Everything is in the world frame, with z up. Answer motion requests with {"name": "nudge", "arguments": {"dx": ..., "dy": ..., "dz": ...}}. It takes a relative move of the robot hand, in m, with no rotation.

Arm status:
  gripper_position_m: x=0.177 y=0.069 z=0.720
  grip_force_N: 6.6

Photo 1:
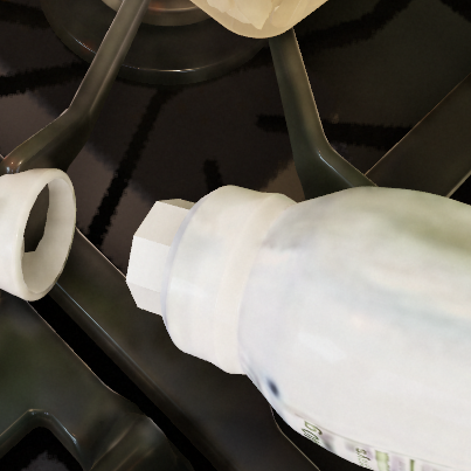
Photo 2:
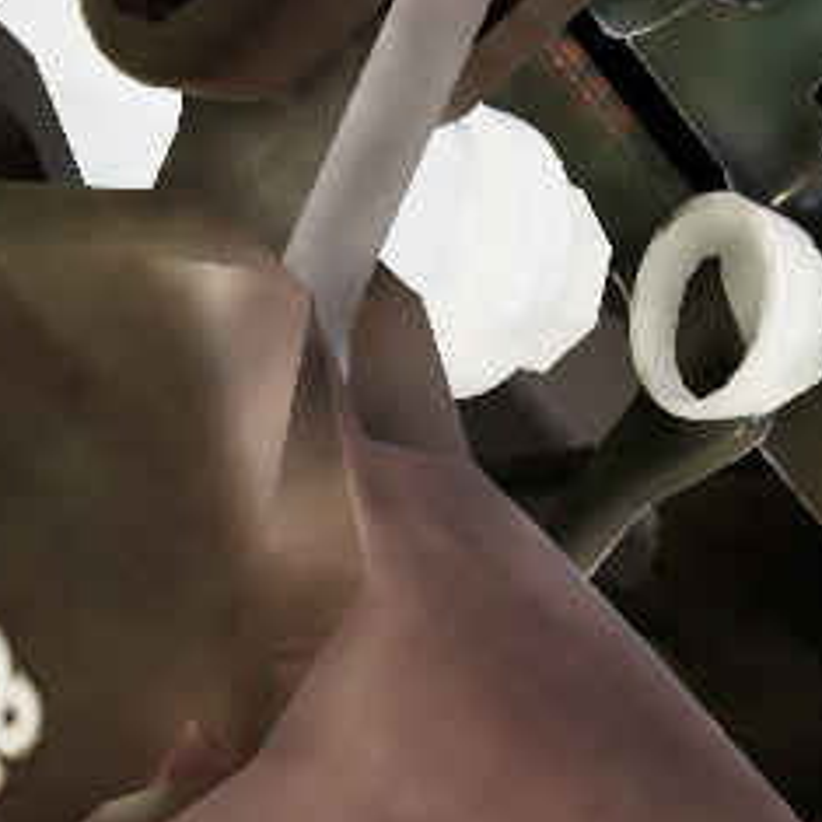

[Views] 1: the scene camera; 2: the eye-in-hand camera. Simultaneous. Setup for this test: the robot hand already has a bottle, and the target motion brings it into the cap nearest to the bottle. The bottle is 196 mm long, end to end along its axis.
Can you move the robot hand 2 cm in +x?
{"name": "nudge", "arguments": {"dx": 0.020, "dy": 0.000, "dz": 0.000}}
